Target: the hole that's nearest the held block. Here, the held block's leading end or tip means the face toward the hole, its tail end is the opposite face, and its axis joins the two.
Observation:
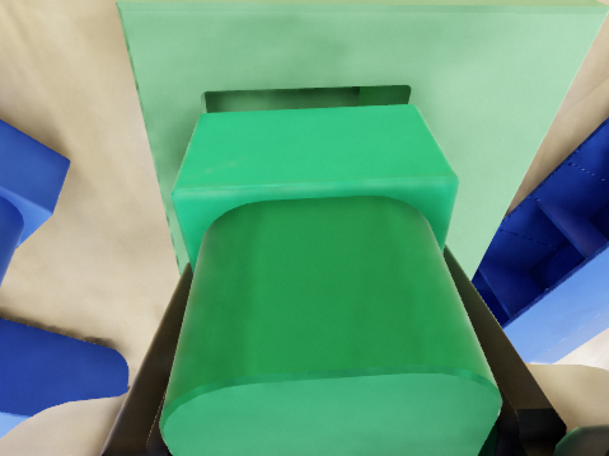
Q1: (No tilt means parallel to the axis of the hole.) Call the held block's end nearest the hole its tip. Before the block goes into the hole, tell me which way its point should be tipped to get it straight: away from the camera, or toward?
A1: Toward
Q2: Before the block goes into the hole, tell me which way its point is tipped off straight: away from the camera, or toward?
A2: Away
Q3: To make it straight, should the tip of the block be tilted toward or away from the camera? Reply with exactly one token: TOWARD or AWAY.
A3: TOWARD
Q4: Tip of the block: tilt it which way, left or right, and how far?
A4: 8° to the left
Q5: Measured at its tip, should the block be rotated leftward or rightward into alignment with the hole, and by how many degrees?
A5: Leftward, 8°
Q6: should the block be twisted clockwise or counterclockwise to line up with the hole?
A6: clockwise
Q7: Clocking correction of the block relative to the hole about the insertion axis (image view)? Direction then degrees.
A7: CW 5 deg
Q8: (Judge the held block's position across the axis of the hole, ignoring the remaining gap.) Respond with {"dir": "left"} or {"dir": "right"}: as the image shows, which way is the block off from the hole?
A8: {"dir": "right"}
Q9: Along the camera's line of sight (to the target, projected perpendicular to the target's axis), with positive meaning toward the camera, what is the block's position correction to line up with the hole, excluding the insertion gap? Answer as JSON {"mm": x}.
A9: {"mm": -2}
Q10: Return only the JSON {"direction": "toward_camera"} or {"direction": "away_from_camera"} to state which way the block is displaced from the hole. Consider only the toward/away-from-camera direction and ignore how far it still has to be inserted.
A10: {"direction": "toward_camera"}
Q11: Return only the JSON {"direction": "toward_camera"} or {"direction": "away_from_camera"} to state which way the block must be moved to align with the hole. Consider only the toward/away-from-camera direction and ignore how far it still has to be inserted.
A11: {"direction": "away_from_camera"}
